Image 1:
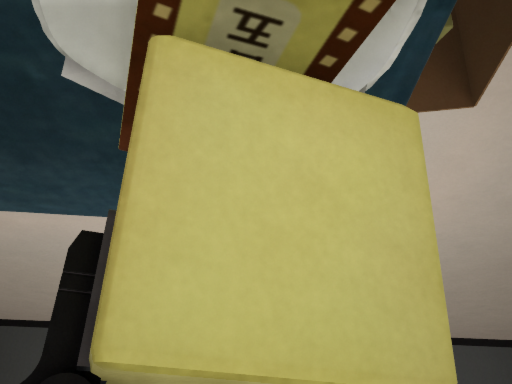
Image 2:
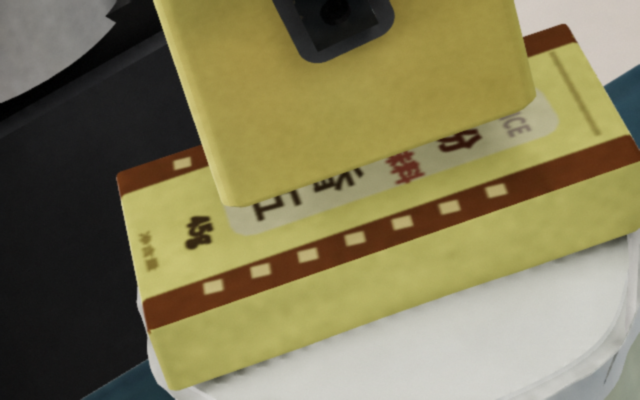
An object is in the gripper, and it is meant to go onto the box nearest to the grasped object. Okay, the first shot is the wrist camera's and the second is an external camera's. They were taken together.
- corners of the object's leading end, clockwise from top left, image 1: (156, 27), (419, 103), (304, 207), (128, 172)
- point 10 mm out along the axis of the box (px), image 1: (224, 106)
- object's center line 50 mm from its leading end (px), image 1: (240, 304)
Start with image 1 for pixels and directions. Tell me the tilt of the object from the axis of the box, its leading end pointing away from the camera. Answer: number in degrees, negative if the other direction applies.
0
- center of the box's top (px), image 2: (367, 167)
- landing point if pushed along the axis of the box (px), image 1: (254, 93)
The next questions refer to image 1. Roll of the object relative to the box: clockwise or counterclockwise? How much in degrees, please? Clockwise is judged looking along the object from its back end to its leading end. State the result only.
counterclockwise, 1 degree
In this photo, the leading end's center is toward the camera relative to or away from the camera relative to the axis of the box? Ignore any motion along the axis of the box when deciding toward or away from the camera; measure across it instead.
away
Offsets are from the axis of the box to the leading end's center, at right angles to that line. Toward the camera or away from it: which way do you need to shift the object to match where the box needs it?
Toward
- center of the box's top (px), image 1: (227, 80)
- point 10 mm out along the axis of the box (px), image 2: (357, 135)
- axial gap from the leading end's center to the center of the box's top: 19.3 mm
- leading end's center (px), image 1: (251, 143)
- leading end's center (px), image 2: (349, 78)
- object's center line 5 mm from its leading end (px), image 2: (343, 61)
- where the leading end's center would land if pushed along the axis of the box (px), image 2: (367, 139)
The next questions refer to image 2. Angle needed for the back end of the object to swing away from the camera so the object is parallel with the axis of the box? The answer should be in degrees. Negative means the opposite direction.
0
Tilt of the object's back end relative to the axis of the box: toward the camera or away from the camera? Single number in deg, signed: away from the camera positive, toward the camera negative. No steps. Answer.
0
